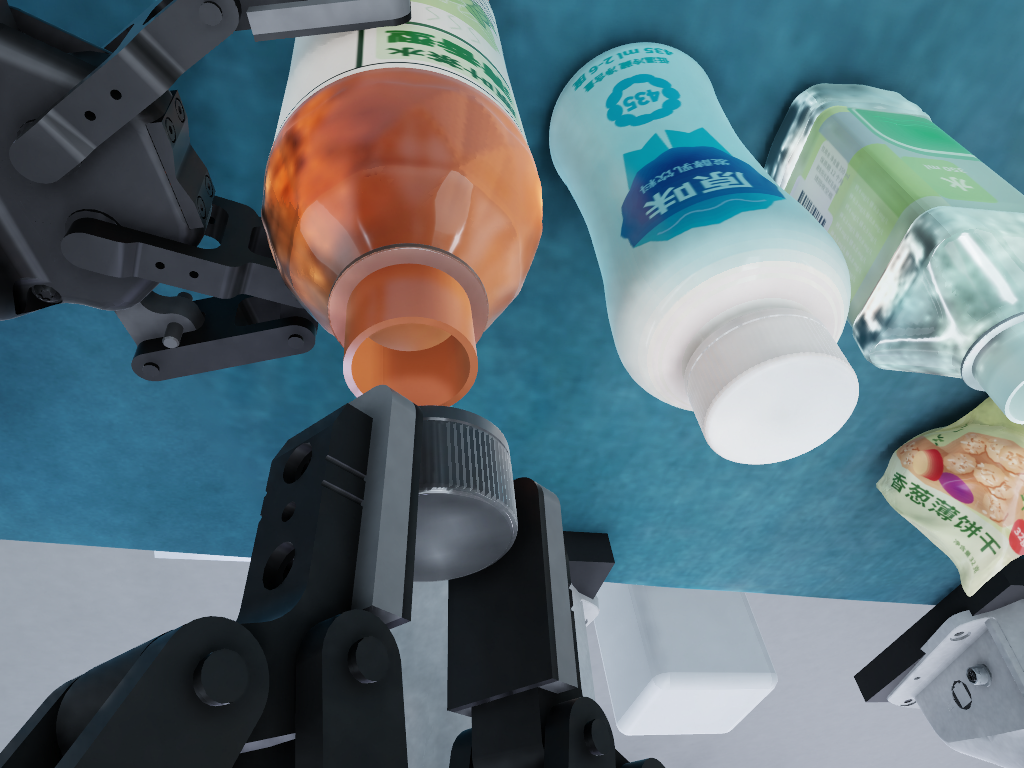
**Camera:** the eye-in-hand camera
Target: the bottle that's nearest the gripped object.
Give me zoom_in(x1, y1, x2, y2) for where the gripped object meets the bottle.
zoom_in(240, 210, 600, 570)
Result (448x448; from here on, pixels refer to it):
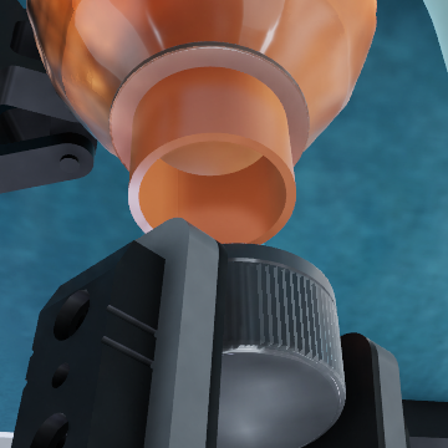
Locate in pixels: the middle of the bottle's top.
(213, 198)
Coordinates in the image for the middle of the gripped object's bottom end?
(233, 309)
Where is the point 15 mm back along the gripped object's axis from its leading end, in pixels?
(235, 398)
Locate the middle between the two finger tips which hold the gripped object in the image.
(244, 351)
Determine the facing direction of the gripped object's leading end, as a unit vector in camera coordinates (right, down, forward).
[-0.10, -0.73, 0.67]
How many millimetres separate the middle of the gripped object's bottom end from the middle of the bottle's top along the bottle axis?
15 mm
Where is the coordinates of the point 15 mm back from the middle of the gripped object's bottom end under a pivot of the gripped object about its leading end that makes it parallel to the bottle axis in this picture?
(237, 394)
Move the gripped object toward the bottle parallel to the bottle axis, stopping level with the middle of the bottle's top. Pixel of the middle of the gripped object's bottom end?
(229, 239)
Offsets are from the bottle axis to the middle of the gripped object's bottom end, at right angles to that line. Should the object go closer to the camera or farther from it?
Closer
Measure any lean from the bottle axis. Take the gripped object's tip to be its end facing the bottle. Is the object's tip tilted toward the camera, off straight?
Yes.
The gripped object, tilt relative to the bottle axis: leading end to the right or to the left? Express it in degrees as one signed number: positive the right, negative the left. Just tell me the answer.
1
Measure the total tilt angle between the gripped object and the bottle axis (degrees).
4°
